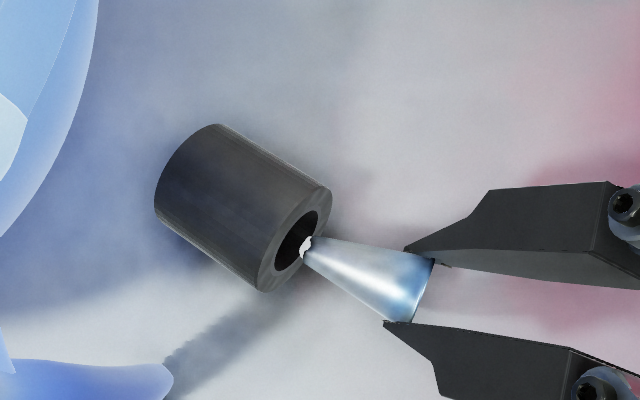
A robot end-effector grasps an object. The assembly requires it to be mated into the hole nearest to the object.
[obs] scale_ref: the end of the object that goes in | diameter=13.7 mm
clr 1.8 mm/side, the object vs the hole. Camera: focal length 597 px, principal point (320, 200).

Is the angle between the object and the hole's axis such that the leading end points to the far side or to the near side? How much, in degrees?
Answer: near side, 8°
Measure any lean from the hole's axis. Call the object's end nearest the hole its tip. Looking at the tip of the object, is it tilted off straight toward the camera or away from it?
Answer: Toward
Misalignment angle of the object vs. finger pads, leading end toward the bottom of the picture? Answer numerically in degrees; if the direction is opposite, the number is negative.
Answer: -6
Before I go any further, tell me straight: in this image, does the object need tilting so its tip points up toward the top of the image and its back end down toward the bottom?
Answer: Yes
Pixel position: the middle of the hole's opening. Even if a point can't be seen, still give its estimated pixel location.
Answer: (296, 241)
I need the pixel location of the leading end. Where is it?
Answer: (301, 245)
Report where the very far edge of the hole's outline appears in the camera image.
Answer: (305, 247)
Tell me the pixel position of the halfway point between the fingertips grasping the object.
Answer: (396, 291)
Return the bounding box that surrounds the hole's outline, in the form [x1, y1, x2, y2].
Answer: [274, 210, 317, 271]
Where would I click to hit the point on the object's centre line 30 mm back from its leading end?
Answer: (418, 294)
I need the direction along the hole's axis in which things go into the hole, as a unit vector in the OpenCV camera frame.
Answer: [-0.80, -0.50, 0.33]
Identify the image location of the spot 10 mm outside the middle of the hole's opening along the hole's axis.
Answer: (329, 263)
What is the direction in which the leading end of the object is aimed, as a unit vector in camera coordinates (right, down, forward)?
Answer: [-0.92, -0.36, 0.17]
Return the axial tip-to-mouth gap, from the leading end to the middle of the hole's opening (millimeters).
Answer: 1.7 mm
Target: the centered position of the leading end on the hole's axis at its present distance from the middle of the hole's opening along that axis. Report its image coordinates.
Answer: (302, 244)
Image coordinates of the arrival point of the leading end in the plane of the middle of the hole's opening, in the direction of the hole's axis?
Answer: (296, 242)
